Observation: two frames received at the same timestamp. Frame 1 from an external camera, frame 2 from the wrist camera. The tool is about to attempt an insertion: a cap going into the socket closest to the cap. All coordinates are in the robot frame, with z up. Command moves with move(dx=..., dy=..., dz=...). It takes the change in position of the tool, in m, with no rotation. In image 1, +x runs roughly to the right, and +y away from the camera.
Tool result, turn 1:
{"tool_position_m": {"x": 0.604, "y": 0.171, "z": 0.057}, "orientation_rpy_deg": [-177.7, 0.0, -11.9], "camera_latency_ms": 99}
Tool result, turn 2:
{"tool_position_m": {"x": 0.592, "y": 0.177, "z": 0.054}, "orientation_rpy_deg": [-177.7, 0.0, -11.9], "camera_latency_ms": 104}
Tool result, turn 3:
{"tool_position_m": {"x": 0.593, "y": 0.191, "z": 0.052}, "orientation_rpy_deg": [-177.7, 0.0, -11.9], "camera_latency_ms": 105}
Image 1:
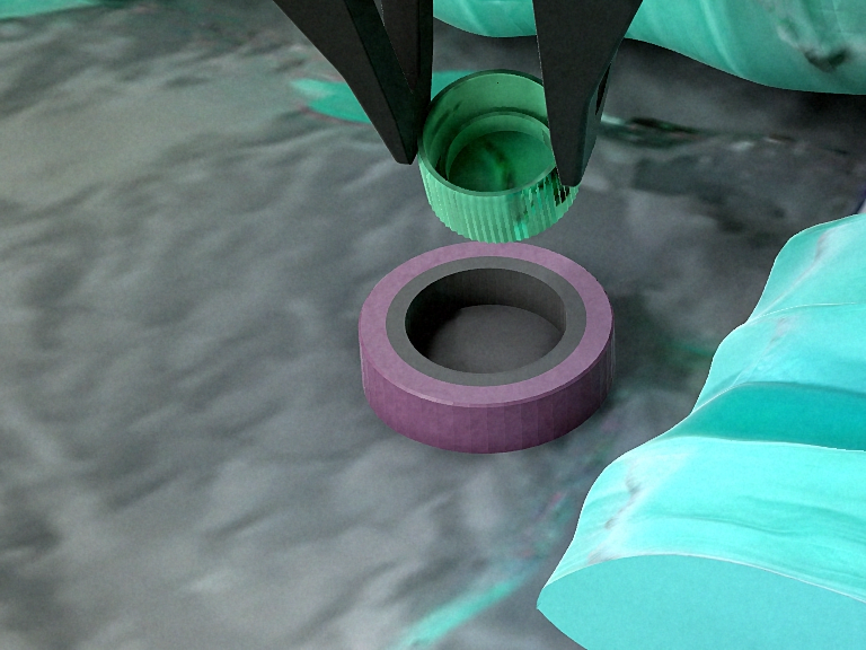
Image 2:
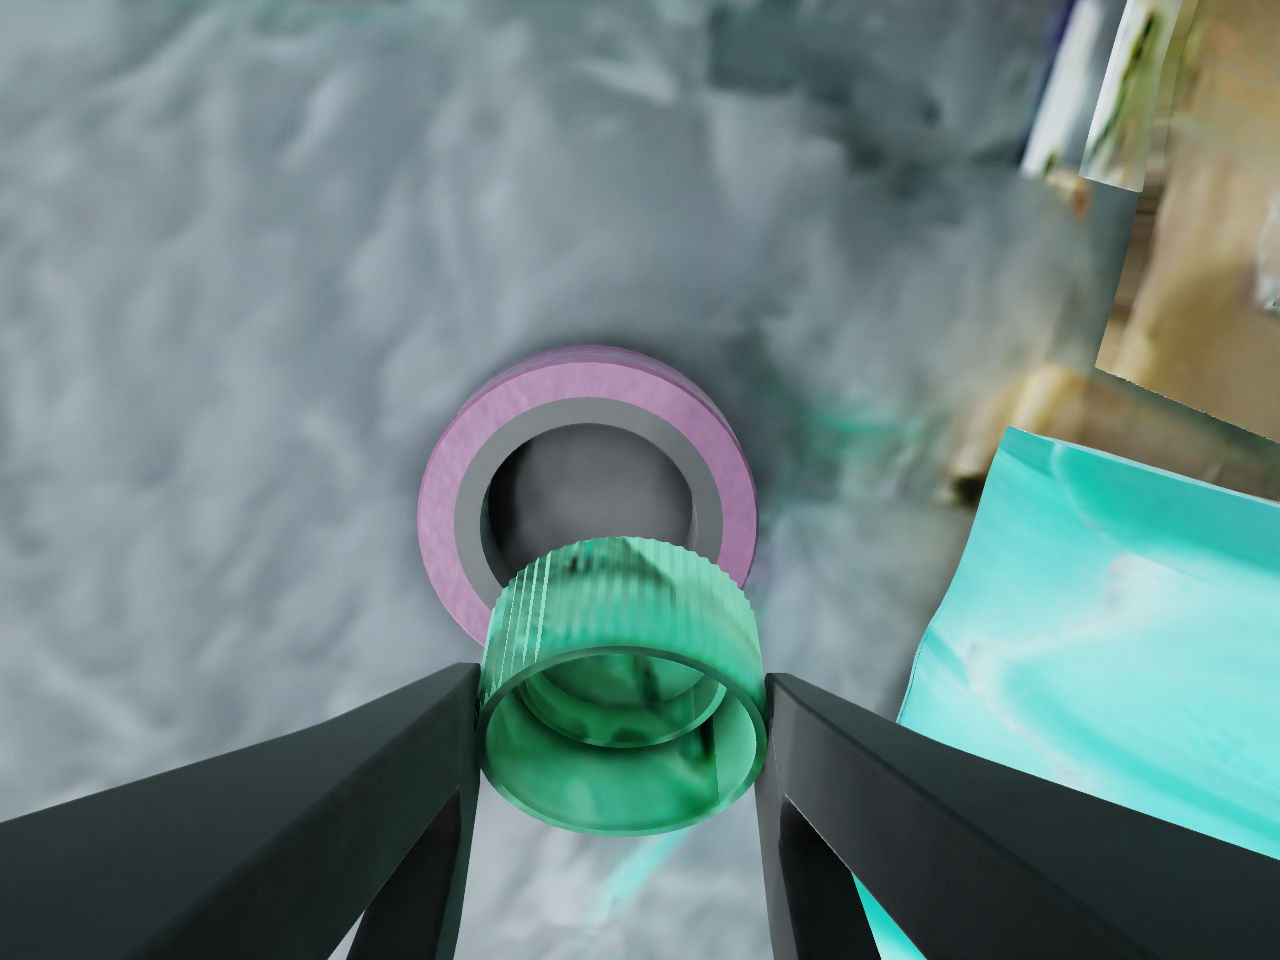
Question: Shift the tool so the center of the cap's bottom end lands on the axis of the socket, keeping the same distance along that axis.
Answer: move(dx=-0.005, dy=0.001, dz=0.000)
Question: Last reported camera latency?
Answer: 105 ms
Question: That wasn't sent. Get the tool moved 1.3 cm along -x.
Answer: move(dx=-0.013, dy=0.000, dz=0.000)
